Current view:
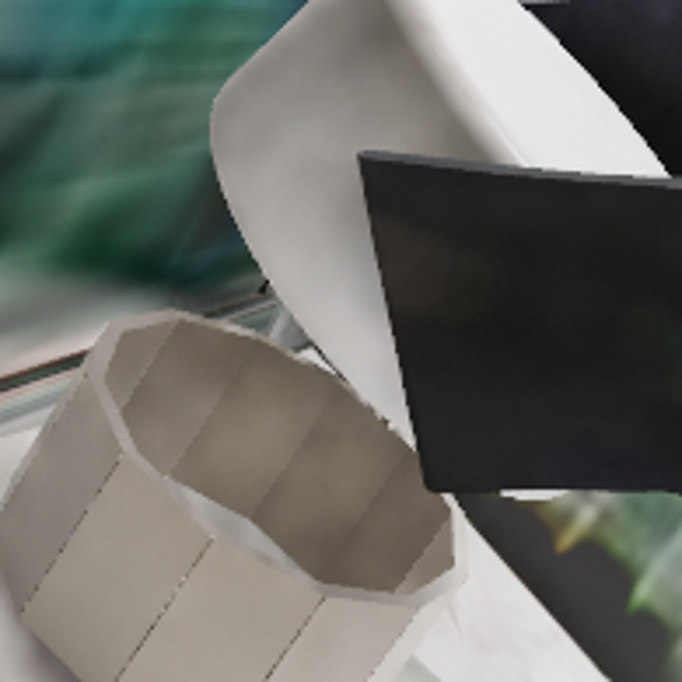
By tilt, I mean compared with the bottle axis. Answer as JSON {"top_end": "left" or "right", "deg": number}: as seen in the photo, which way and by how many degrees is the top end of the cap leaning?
{"top_end": "right", "deg": 15}

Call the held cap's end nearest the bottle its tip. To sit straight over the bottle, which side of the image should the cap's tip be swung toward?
Right
